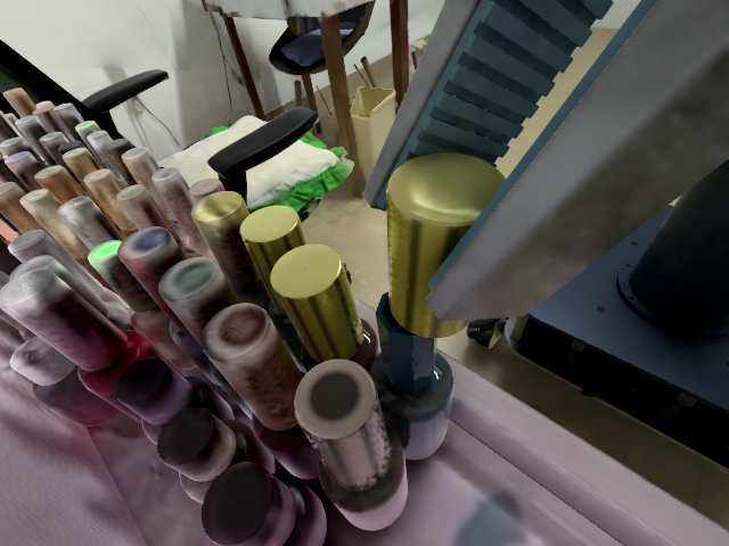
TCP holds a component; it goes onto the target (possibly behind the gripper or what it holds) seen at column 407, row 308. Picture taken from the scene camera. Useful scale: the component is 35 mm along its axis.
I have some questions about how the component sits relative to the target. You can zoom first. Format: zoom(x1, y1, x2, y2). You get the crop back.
zoom(260, 120, 550, 410)
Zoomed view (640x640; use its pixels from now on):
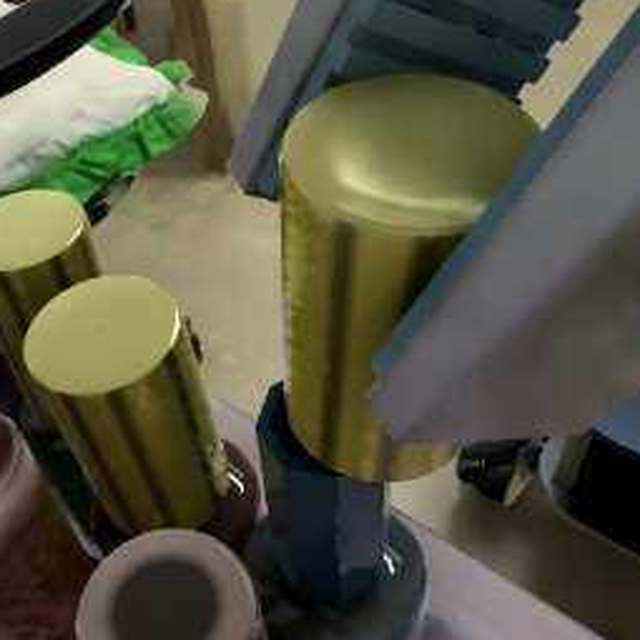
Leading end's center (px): (378,401)
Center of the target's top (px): (325,418)
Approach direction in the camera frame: [0.11, 0.68, 0.72]
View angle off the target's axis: 37.3°
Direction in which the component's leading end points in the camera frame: [0.07, 0.63, 0.77]
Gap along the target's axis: 2.5 mm
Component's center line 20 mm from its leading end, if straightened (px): (384,267)
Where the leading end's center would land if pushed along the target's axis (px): (377,414)
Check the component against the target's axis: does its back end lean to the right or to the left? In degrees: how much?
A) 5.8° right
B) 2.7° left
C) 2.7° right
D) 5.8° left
C
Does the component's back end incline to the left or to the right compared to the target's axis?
Right
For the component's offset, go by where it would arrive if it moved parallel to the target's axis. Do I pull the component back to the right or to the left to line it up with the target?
left
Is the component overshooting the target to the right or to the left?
right
